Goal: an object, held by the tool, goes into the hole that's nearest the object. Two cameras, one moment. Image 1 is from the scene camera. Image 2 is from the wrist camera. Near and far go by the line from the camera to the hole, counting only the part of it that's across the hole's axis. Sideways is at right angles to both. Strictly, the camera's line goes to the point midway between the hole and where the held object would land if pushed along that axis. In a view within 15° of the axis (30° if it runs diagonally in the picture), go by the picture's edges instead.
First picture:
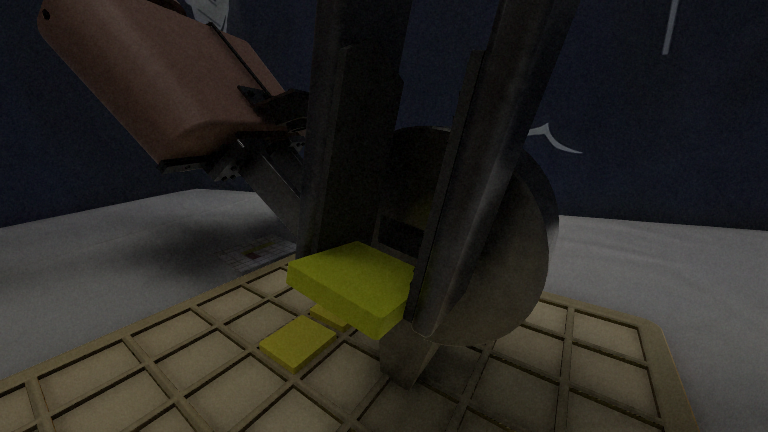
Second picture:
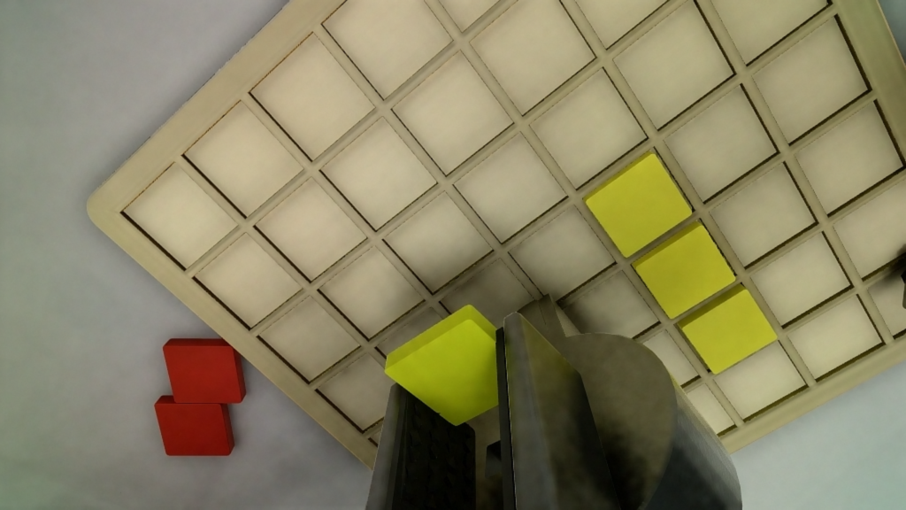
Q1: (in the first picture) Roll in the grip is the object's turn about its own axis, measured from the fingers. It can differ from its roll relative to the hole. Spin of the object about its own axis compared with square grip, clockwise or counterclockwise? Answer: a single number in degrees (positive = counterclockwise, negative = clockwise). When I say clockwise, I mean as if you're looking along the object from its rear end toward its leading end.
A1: 0
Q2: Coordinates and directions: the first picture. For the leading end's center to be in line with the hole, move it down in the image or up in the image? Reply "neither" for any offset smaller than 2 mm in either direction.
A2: neither
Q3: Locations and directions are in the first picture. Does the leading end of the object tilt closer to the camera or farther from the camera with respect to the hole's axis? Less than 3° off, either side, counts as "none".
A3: Farther
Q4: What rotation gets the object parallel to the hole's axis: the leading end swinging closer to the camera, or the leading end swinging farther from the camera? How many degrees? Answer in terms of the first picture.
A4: Closer, 8°
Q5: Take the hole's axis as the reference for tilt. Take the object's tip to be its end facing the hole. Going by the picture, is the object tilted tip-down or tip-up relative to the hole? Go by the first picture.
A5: tip-down
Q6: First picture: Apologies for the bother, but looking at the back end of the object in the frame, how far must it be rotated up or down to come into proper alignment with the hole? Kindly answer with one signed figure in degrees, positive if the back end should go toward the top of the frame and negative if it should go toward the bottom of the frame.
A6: -4°
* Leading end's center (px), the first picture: (391, 264)
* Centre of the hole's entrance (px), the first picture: (418, 244)
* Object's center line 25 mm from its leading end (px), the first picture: (327, 298)
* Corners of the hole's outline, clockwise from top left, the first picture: (381, 214), (468, 247), (460, 278), (377, 241)
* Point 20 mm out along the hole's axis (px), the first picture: (381, 269)
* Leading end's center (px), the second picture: (495, 397)
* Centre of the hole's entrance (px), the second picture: (535, 439)
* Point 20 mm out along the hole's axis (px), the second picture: (486, 386)
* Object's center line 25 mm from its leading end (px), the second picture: (425, 338)
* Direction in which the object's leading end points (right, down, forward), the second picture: [0.65, 0.63, 0.43]
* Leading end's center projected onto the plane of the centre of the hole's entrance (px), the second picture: (533, 439)
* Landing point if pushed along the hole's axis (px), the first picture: (419, 245)
